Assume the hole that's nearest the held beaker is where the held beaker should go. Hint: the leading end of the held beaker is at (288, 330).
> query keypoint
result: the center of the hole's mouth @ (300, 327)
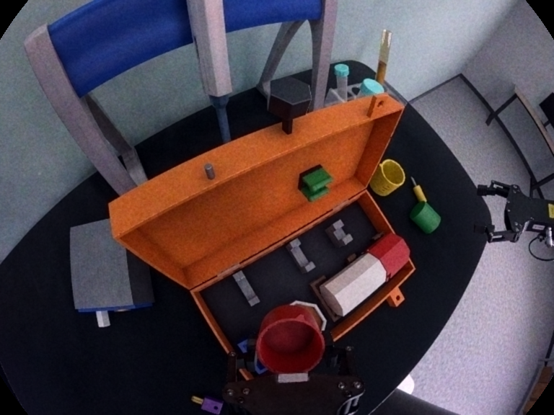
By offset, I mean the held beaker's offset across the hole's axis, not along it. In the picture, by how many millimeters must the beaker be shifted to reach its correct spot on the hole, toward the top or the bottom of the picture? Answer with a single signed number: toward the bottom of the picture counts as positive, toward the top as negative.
+8.6 mm
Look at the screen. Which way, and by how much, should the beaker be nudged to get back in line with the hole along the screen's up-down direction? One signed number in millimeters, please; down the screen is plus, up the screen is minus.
+8.6 mm
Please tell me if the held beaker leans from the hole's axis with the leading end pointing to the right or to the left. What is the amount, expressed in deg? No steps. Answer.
right, 9.0°
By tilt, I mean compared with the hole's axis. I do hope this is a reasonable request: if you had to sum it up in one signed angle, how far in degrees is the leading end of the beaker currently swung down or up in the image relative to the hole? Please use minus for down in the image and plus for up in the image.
+10.2°
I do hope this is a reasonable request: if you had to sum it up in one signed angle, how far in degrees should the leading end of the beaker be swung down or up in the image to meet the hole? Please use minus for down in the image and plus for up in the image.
-10.2°
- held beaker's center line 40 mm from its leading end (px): (290, 347)
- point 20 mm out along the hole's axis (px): (304, 329)
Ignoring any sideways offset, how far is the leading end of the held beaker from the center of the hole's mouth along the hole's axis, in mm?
Unclear at this size: about 43 to 74 mm. A closer look would settle it.
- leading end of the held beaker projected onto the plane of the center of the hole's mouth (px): (279, 321)
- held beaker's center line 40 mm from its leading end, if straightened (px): (298, 339)
